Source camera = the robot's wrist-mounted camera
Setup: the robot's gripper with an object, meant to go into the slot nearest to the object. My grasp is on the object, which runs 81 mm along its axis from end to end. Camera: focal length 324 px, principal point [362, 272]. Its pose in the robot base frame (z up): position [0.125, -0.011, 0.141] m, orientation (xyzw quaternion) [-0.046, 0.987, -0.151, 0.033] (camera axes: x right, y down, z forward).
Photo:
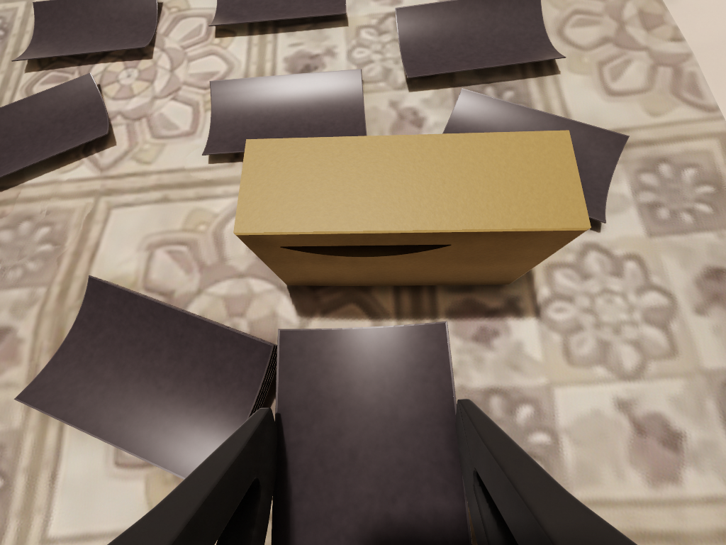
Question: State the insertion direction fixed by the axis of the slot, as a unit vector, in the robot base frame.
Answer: [0.10, -1.00, 0.00]
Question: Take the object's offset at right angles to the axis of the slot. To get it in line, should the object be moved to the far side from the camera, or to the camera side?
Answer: To the far side from the camera, 2 mm.
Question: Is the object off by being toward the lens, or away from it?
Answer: Toward the lens, 2 mm.
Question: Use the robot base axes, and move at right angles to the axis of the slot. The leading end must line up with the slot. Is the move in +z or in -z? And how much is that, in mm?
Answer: -z, 2 mm
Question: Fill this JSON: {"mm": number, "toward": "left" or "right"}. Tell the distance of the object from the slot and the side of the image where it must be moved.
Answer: {"mm": 1, "toward": "right"}
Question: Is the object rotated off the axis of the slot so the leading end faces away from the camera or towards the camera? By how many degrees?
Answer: towards, 2°
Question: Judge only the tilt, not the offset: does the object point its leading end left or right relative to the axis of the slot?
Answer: left
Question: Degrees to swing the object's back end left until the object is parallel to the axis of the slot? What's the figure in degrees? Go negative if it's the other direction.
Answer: 3
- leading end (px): [362, 326]
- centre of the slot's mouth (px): [365, 251]
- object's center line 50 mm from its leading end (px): [370, 526]
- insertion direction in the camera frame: [0.01, -0.95, 0.30]
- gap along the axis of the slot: 24 mm
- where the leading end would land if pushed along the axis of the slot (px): [362, 249]
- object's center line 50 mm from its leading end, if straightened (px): [360, 529]
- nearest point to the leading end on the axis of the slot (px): [365, 327]
